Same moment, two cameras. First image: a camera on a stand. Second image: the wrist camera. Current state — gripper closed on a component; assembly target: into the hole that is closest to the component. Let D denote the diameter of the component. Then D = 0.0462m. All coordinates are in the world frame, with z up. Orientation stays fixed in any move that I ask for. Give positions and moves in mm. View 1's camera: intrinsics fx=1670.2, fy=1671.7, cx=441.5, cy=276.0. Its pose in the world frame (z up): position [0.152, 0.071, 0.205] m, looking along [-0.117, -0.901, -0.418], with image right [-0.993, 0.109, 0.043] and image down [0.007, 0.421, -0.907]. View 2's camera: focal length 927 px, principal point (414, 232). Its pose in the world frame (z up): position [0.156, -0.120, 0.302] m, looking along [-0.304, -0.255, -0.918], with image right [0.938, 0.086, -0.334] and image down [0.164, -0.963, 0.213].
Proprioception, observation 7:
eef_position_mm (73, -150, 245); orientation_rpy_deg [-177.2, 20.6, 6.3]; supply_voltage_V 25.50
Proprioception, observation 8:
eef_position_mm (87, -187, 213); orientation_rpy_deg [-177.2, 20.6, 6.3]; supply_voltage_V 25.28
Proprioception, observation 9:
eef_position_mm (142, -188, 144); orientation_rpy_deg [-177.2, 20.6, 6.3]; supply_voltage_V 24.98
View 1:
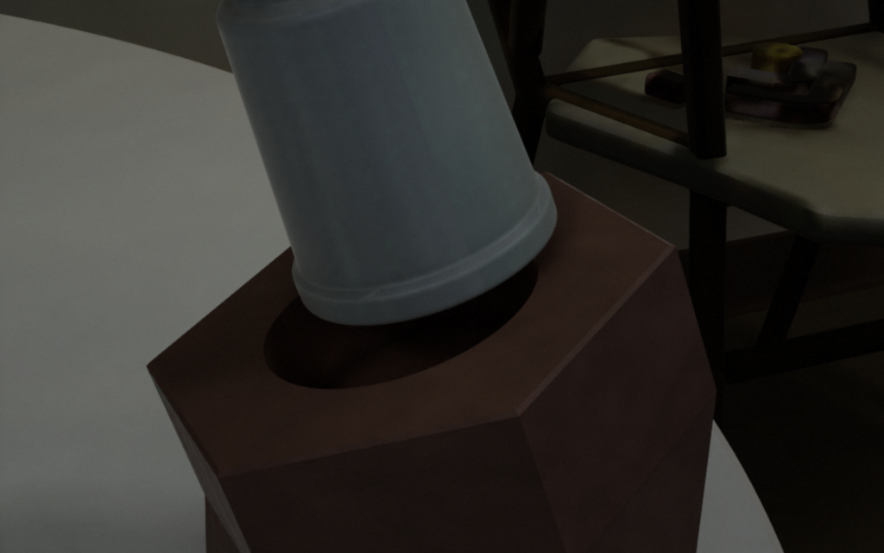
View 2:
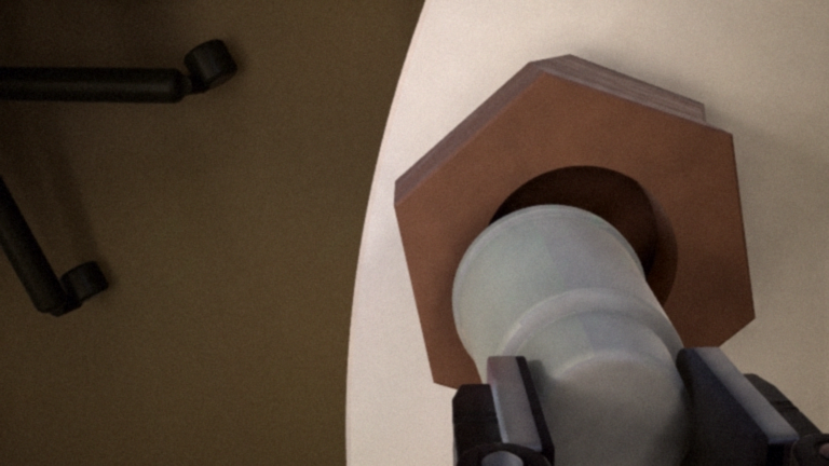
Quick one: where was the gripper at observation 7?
(73, -150, 245)
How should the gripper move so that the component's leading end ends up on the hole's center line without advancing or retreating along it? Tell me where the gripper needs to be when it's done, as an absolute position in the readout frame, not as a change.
(149, -180, 141)
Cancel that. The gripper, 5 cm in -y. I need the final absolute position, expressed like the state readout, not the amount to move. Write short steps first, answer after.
Now at (142, -188, 144)
Move by (0, -50, 0)
x: 142 + 0 = 142
y: -188 - 50 = -238
z: 144 + 0 = 144
=> (142, -238, 144)
